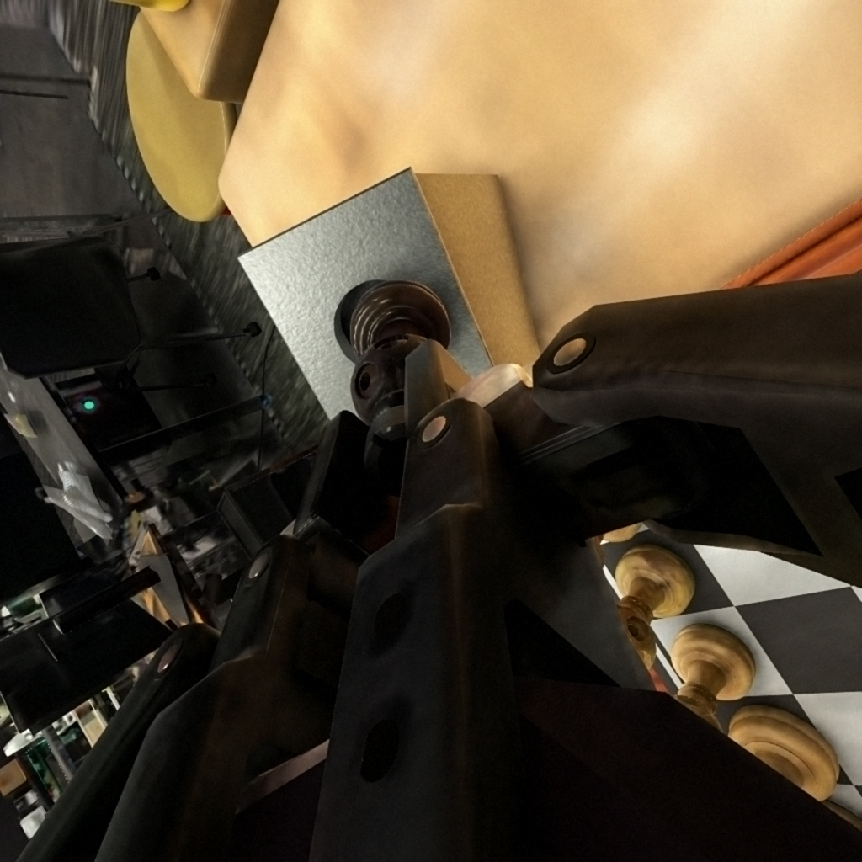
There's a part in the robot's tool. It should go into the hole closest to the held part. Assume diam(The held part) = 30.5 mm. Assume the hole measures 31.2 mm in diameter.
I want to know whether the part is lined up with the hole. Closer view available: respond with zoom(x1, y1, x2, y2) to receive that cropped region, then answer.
zoom(280, 190, 520, 430)
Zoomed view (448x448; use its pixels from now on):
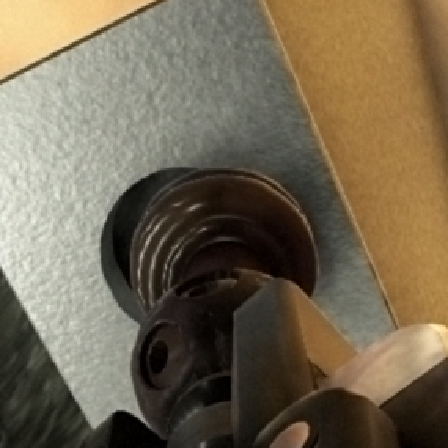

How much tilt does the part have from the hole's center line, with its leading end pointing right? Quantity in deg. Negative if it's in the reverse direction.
-5

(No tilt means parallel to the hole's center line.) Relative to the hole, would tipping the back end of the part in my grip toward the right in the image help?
No

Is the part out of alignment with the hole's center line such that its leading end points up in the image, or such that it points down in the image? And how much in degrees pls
7 degrees up

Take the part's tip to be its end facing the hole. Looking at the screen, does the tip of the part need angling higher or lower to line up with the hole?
Lower

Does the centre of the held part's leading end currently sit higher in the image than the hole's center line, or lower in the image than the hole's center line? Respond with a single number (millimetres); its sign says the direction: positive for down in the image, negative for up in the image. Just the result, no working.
-2.2
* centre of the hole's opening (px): (188, 257)
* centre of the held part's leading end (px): (223, 253)
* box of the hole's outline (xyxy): [99, 167, 275, 341]
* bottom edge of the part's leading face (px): (224, 336)
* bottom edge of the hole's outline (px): (191, 342)
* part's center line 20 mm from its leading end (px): (226, 297)
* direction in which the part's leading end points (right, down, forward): [-0.08, -0.51, 0.86]
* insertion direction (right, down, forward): [0.00, -0.41, 0.91]
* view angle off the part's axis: 19 degrees

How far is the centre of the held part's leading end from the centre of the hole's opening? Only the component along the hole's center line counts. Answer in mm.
Unclear when looking along the axis: about 4 to 22 mm. A side view would help.
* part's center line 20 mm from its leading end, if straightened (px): (215, 282)
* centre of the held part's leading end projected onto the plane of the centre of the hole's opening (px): (225, 245)
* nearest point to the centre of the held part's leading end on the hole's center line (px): (184, 266)
